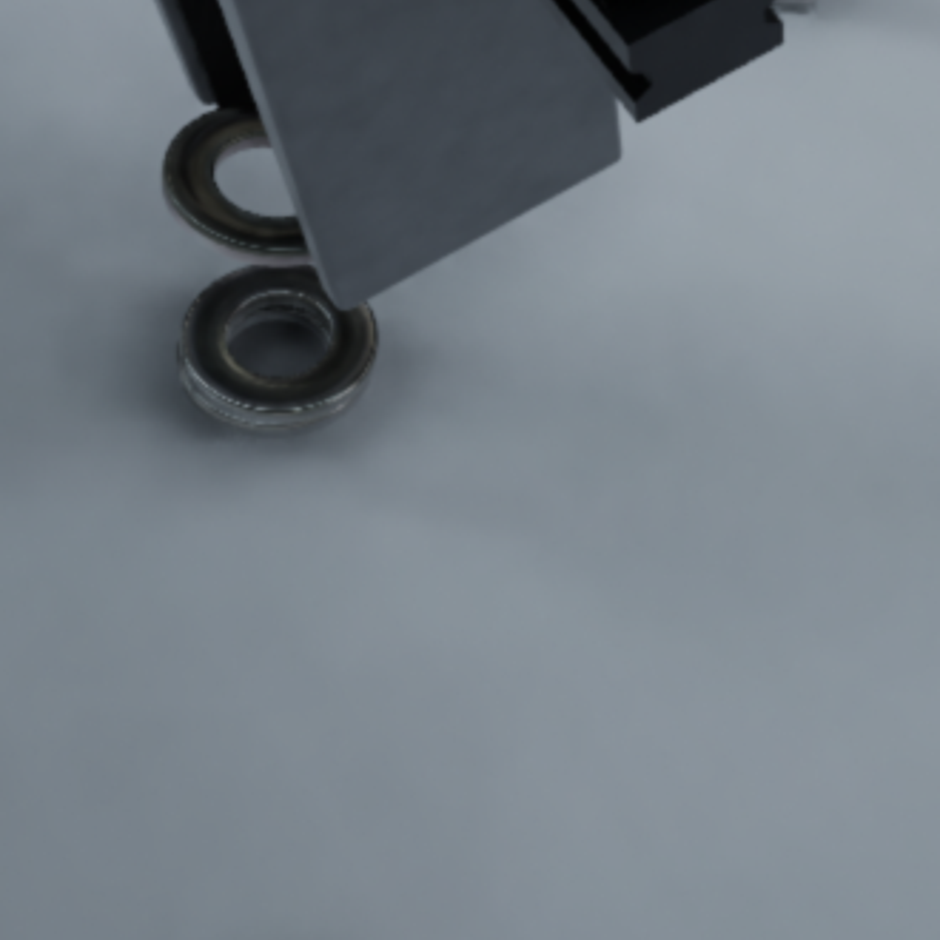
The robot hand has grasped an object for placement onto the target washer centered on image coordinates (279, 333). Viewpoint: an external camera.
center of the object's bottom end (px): x=269, y=189
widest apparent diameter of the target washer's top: 199 px
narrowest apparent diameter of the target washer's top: 153 px
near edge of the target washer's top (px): x=282, y=413
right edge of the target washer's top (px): x=379, y=329
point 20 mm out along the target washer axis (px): x=274, y=199
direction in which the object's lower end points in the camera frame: [-0.22, 0.65, 0.72]
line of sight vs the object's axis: 45 degrees
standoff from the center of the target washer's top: 22.3 mm
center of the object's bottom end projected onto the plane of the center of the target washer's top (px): x=275, y=339
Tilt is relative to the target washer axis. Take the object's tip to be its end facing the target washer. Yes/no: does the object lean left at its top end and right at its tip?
no
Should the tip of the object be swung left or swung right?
It should be swung right.
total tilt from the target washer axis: 7 degrees
